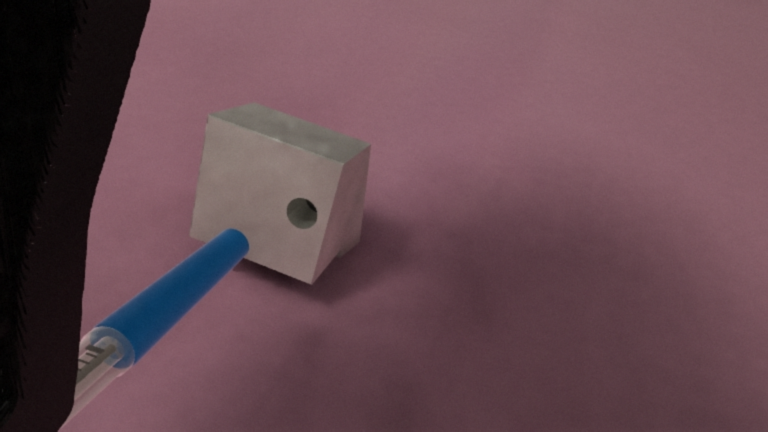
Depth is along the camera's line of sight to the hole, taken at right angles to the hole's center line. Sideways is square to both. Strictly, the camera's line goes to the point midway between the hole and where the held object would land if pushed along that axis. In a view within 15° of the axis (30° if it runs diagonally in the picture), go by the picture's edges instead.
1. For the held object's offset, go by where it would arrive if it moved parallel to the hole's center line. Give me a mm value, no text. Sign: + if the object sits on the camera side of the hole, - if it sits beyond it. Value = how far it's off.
-3
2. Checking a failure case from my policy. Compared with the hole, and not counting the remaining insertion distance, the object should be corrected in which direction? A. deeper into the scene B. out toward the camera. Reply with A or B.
B
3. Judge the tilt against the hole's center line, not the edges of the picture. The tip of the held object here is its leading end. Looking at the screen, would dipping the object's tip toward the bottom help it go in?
Yes
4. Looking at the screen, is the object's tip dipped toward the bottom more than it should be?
No
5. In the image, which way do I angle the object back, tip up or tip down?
Tip down
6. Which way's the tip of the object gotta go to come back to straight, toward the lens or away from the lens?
Away
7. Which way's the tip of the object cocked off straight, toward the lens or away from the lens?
Toward
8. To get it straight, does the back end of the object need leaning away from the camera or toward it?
Toward the camera
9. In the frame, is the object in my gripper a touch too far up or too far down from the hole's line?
up
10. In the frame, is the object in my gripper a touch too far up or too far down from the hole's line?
up
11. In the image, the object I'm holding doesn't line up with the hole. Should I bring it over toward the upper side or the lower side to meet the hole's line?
lower
